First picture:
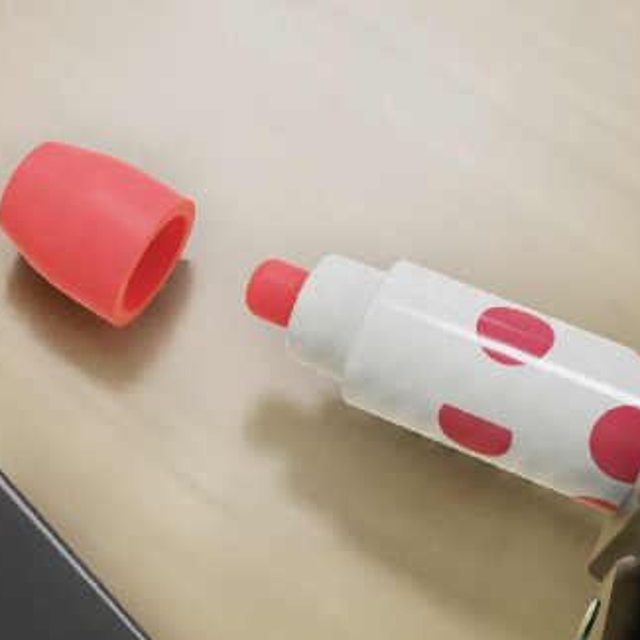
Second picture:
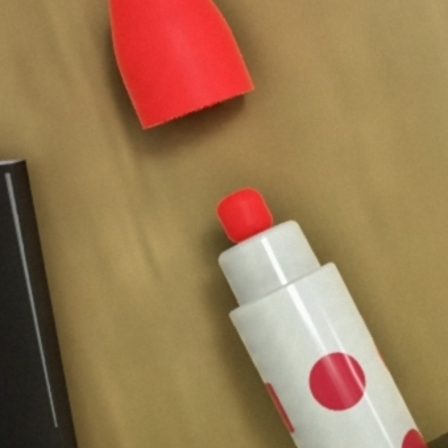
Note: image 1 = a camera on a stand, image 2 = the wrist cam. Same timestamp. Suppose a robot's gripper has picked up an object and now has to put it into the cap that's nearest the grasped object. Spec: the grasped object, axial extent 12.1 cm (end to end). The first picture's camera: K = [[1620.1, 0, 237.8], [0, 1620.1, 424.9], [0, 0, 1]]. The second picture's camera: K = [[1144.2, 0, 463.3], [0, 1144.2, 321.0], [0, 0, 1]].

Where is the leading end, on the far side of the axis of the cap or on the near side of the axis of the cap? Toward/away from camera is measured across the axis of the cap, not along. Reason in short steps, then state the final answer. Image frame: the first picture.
The first picture: leading end at [253, 282], cap at [154, 263]
The second picture: leading end at [233, 194], cap at [199, 108]
Let g be the gap along the axis, d the offset away from the first picture's camera, and s the offset downward in the first picture
s ≈ -4.2 mm
In the first picture it looks 10.6 mm out along the axis: 0.96 g + 0.26 d = 10.6
In the second picture it looks -0.1 mm across the axis (right is positive): 0.5 d - 0.87 s = -0.1
Solving: g = 13.1 mm, d = -7.5 mm
Final answer: near side
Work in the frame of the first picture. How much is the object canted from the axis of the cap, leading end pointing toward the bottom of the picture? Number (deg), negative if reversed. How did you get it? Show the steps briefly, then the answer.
Leading end at [253, 282]
30 mm back along its center line: [499, 382]
If it were straight, that would be at [481, 422]
The difference has a component of 43.1 px toward the top of the picture
At about 9.22 px/mm, that's 43.1 / 9.22 = 4.7 mm
Its tail end leans asin(4.7 / 30) = 9° that way, so its leading end points toward the bottom of the picture
Final answer: 9
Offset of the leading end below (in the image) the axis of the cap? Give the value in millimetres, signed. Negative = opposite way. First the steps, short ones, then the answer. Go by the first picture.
Leading end at [253, 282], cap at [154, 263]
Gap along the axis ≈ 13.0 mm
Pushed straight in, it lands at [158, 224]
Its miss has a component of 35.8 px toward the top of the picture
Scale that way ≈ 8.59 px/mm
Offset = 35.8 / 8.59 = 4.2 mm
Final answer: -4.2
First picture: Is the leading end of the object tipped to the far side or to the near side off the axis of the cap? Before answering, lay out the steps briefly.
If it were straight, the object would be seen about 78° from end-on
It's seen about 73° from end-on
Its tail end leans 78 - 73 = 5° to the near side, so its leading end points to the far side
Final answer: far side
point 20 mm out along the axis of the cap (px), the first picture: [295, 351]
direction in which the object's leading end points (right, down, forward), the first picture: [-0.88, -0.38, 0.27]
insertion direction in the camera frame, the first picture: [-0.83, -0.53, 0.17]
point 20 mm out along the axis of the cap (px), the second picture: [250, 233]
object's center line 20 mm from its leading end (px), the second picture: [296, 317]
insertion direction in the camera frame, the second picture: [-0.34, -0.91, -0.23]
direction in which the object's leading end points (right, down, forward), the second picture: [-0.44, -0.89, -0.08]
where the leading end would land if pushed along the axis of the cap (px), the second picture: [198, 108]
